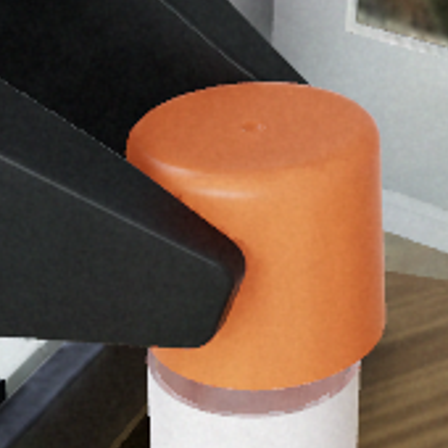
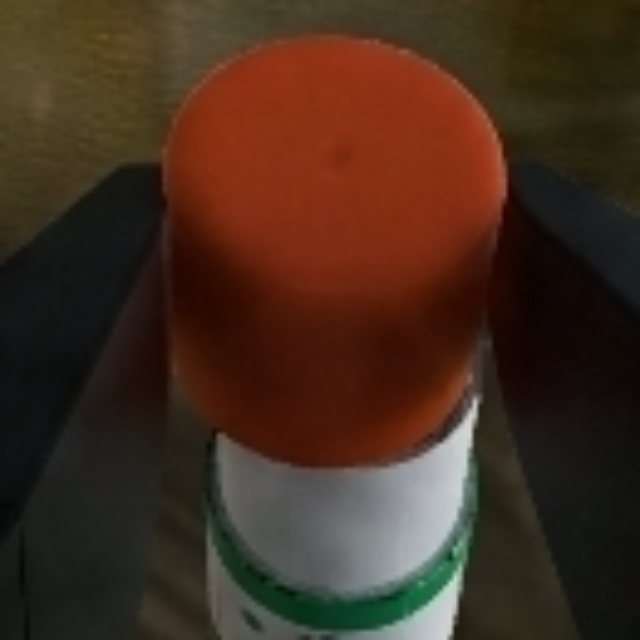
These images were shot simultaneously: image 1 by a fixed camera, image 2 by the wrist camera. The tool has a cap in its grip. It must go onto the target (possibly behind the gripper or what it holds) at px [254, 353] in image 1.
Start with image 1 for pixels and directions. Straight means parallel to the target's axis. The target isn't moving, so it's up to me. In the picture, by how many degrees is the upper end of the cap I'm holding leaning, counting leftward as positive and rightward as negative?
3°

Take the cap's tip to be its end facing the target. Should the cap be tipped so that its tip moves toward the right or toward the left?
Its tip should move toward the left.

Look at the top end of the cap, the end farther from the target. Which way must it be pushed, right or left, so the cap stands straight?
Right

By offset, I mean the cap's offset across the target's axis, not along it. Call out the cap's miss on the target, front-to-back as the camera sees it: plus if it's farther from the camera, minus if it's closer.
+2.1 mm

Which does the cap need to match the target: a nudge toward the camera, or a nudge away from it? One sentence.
It needs a nudge toward the camera.

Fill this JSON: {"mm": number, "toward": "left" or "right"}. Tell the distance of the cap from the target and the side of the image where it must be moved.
{"mm": 1.3, "toward": "left"}

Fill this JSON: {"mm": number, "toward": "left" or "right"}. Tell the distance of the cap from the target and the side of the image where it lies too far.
{"mm": 1.3, "toward": "right"}
